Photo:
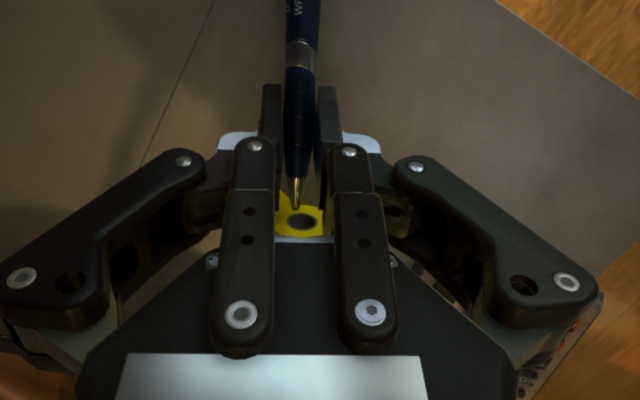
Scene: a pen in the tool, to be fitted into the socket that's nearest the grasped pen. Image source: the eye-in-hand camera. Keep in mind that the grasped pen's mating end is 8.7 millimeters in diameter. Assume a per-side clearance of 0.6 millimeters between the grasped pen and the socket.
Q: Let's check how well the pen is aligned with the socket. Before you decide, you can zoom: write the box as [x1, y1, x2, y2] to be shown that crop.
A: [200, 90, 340, 230]
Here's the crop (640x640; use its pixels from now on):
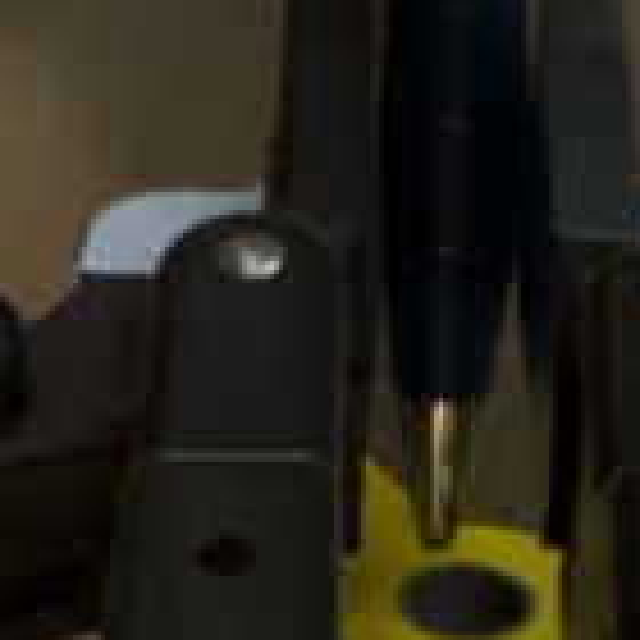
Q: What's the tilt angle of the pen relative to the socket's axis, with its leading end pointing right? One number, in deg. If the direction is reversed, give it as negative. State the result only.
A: 1
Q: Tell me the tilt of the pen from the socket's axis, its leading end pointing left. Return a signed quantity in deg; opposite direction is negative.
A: -1
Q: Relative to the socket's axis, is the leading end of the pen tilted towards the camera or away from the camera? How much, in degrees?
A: towards, 3°
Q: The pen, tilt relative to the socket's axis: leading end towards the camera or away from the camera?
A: towards
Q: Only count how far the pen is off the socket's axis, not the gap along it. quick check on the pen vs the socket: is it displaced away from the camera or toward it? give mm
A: away from the camera, 4 mm
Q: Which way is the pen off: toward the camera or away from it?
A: Away from the camera, 4 mm.
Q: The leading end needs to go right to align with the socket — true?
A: yes
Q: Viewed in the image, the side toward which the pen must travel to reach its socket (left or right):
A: Right
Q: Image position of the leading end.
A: [436, 544]
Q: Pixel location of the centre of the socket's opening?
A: [466, 602]
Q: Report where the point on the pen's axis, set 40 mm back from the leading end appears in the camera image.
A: [454, 78]
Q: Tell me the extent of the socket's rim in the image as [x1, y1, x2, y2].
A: [406, 568, 527, 637]
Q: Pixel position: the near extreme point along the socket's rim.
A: [465, 636]
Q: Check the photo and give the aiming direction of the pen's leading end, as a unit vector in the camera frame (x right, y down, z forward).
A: [-0.06, 0.88, 0.47]
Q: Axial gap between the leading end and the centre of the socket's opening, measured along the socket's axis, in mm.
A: 3 mm
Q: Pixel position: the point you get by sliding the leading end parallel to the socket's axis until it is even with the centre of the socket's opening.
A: [434, 574]
